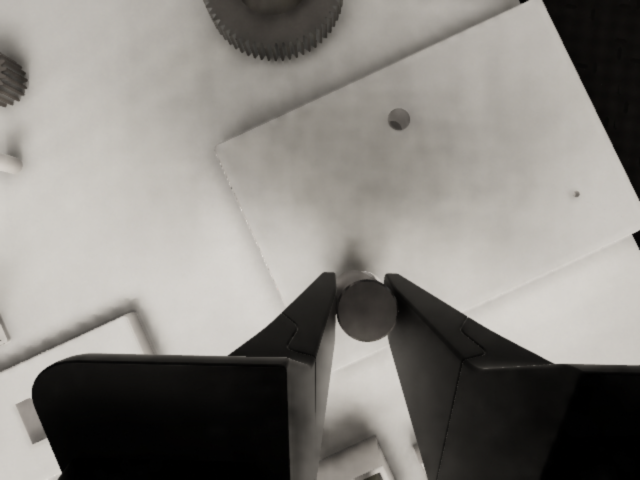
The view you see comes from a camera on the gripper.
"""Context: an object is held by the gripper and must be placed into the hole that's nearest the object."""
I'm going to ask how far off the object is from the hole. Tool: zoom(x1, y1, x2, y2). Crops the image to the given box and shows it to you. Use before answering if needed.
zoom(300, 260, 410, 370)
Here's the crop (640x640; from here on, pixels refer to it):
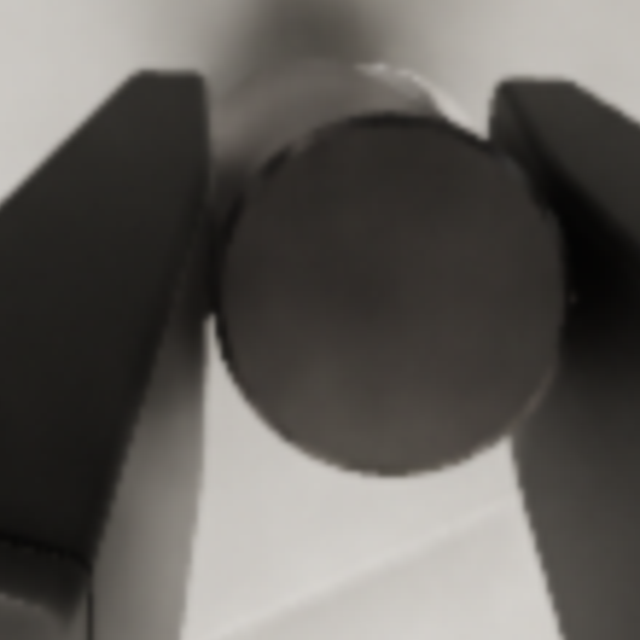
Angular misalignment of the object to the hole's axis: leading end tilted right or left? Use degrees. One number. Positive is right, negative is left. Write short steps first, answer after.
Leading end at (310, 174)
30 mm back along its center line: (351, 235)
If it were straight, that would be at (359, 244)
The difference has a component of 7.9 px left
At about 18.56 px/mm, that's 7.9 / 18.56 = 0.4 mm
Its back end leans asin(0.4 / 30) = 1° that way, so its leading end points right
=> 1
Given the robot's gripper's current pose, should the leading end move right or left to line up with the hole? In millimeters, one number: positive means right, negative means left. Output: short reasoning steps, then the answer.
Leading end at (310, 174), hole at (366, 186)
Gap along the axis ≈ 2.6 mm
Pushed straight in, it lands at (306, 169)
Its miss has a component of 59.5 px left
Scale that way ≈ 14.21 px/mm
Offset = 59.5 / 14.21 = 4.2 mm
=> 4.2
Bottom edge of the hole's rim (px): (366, 307)
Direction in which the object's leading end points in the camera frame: [0.02, 0.04, 1.00]
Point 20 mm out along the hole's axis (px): (405, 230)
